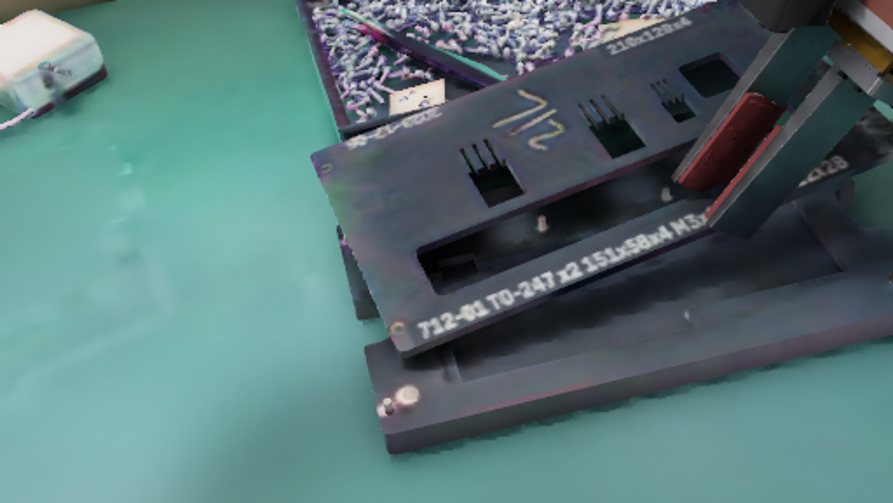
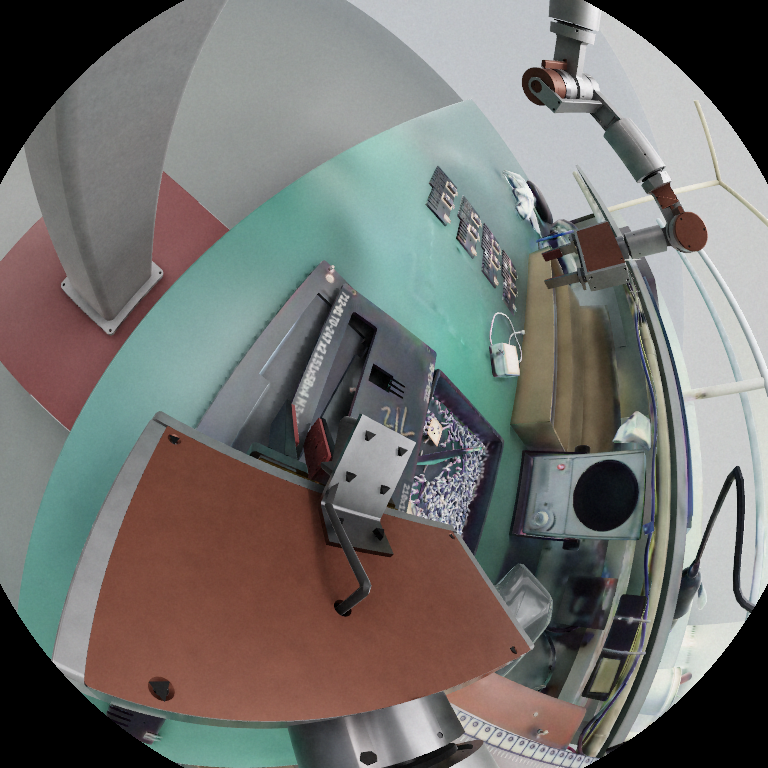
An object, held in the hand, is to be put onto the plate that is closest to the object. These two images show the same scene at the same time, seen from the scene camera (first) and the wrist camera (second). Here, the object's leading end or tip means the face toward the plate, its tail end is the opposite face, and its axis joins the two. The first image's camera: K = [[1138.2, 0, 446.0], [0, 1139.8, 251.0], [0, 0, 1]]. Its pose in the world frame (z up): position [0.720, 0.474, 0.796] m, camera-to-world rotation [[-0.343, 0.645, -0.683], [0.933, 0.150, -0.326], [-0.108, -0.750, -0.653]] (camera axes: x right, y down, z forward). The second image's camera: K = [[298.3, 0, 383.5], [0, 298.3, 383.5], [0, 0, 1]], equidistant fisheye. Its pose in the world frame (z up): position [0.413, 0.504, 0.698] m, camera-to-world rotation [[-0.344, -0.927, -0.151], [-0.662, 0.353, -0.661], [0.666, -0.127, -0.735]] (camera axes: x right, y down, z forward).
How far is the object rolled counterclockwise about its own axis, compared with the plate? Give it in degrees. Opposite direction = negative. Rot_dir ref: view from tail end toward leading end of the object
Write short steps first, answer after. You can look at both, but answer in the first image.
Across its leading end, its midline runs from (351, 251) to (823, 67)
Matched to the plate, that would run from (343, 228) to (840, 86)
So it's rolled about 8° counterclockwise
So: 8
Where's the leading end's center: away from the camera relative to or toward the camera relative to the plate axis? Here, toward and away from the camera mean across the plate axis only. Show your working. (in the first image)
The first image: leading end at (594, 156), plate at (619, 259)
The second image: leading end at (363, 423), plate at (313, 392)
Let g be the gap along the axis, d the offset away from the first image's camera, and s the offset to the right in the first image
s ≈ -9.0 mm
In the first image it looks 42.1 mm out along the axis: 0.75 g + 0.67 d + 0.01 s = 42.1
In the second image it looks 31.3 mm across the axis (down is positive): 0.9 d + 0.44 s = 31.3
Solving: g = 21.3 mm, d = 39.2 mm
So: Away
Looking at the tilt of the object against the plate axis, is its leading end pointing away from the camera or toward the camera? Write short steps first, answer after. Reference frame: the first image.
Leading end at (594, 156)
10 mm back along its center line: (592, 138)
If it were straight, that would be at (593, 136)
The difference has a component of 1.6 px toward the camera
At about 1.46 px/mm, that's 1.6 / 1.46 = 1.1 mm
Its tail end leans asin(1.1 / 10) = 6° that way, so its leading end points away from the camera
So: Away
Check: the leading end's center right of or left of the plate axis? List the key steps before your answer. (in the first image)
Leading end at (594, 156), plate at (619, 259)
Gap along the axis ≈ 21.4 mm
Pushed straight on, it lands at (595, 197)
Its miss has a component of 22.3 px left
Scale that way ≈ 2.47 px/mm
Offset = 22.3 / 2.47 = 9.0 mm
So: Left
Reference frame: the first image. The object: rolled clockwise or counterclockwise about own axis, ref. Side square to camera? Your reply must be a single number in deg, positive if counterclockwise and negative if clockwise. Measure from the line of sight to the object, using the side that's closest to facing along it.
22
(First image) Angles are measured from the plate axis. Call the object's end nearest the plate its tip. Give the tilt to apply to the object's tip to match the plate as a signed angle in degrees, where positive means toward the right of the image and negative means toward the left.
-3°
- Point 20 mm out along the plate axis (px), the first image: (618, 220)
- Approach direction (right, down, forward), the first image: [0.11, 0.75, 0.65]
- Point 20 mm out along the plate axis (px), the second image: (326, 390)
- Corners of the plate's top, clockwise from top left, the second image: (324, 258), (407, 344), (313, 545), (171, 472)
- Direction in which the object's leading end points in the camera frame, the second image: [-0.63, 0.24, 0.74]
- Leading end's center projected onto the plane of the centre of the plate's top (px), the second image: (347, 423)
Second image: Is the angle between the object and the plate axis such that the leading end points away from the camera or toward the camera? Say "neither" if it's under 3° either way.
neither
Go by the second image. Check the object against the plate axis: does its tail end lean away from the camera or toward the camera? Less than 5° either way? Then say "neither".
neither
